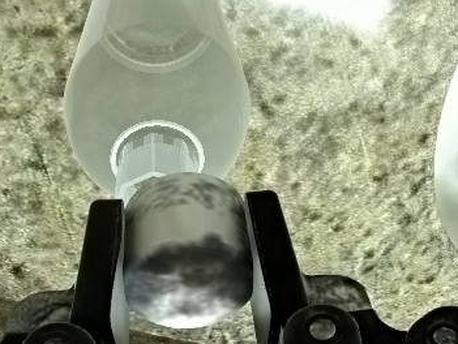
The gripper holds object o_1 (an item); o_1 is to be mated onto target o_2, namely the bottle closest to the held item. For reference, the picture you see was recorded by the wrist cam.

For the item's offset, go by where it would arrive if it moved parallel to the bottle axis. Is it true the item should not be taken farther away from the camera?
No
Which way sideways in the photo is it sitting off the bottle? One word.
right
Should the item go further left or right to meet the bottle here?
left
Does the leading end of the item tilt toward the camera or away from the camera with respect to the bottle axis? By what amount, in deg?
Toward, 1°
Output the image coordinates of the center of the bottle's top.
(157, 207)
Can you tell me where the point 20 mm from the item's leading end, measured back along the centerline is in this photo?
(188, 284)
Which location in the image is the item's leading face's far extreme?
(185, 263)
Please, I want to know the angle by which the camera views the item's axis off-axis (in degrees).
42°
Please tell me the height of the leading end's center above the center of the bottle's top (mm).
15.0 mm
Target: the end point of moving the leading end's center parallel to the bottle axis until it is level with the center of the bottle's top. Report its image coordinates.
(183, 183)
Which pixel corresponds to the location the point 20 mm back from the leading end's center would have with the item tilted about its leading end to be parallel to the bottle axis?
(188, 282)
